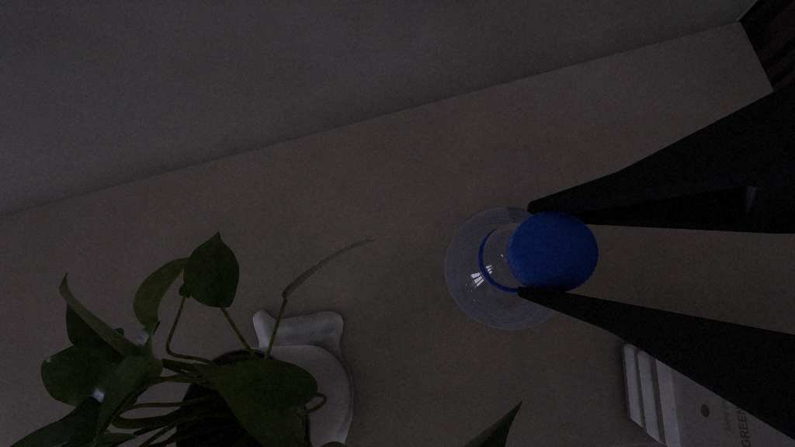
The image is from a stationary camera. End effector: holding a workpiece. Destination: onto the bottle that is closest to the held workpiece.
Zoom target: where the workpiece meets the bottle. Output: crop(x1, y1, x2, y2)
crop(420, 180, 630, 390)
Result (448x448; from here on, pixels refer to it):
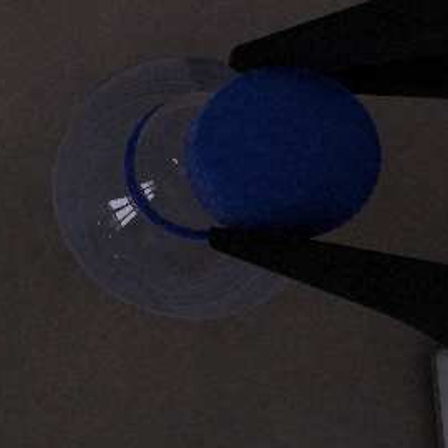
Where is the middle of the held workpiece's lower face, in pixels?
(270, 159)
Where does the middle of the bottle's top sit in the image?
(205, 158)
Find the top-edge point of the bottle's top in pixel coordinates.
(200, 91)
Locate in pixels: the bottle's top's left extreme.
(134, 160)
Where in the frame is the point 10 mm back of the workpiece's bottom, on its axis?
(283, 151)
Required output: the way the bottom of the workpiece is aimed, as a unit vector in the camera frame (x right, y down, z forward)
[0.21, 0.22, 0.95]
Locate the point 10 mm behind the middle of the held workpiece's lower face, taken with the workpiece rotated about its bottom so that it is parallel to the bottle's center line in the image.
(282, 151)
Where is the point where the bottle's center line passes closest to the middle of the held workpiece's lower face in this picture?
(208, 155)
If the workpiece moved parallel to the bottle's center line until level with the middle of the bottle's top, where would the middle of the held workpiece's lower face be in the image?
(266, 162)
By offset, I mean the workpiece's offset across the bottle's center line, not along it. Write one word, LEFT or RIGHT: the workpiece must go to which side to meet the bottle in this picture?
LEFT
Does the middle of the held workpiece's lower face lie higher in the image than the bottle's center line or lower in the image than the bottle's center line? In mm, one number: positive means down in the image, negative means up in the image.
0.9
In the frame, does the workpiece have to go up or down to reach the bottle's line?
It has to go up in the frame.
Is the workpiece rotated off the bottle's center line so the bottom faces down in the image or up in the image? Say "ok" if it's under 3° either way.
ok
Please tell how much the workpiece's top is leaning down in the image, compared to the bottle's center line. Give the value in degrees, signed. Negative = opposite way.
0
